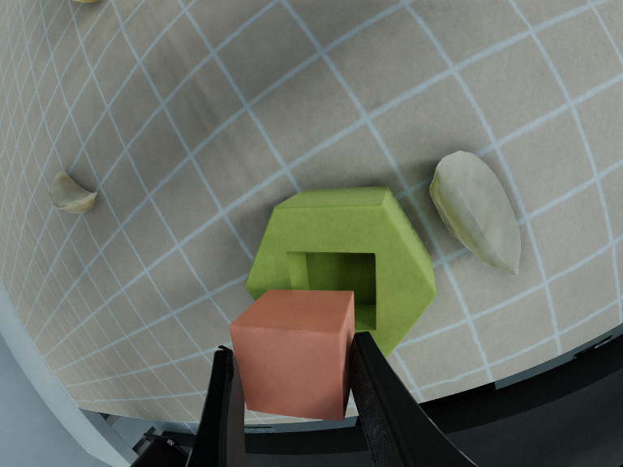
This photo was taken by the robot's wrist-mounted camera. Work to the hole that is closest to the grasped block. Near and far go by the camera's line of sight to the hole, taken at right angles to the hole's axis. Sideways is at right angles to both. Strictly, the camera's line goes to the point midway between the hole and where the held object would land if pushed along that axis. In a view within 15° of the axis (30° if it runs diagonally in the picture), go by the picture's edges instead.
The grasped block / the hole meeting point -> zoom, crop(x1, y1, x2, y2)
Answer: crop(170, 170, 440, 440)
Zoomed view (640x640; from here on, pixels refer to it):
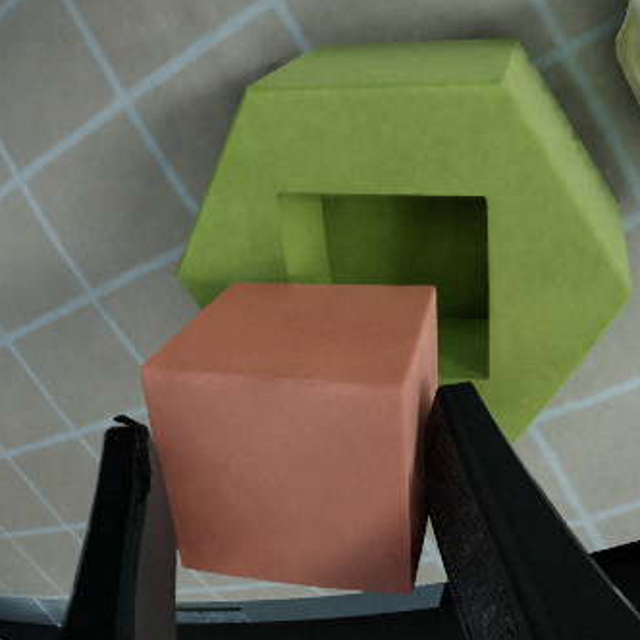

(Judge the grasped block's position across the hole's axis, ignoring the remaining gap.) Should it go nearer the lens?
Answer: Yes

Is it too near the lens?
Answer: No

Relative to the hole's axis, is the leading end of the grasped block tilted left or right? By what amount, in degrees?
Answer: 0 degrees

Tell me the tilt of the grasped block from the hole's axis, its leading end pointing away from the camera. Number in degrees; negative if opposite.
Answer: 10

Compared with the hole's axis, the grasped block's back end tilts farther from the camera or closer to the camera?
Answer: closer
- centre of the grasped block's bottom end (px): (338, 377)
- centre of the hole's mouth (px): (385, 290)
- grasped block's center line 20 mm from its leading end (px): (307, 436)
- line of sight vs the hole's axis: 32 degrees
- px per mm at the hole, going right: 5.8
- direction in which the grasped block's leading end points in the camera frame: [0.23, -0.16, 0.96]
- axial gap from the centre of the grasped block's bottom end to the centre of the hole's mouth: 9 mm
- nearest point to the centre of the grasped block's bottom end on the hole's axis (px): (372, 316)
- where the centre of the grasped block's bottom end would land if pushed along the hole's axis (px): (352, 349)
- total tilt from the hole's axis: 10 degrees
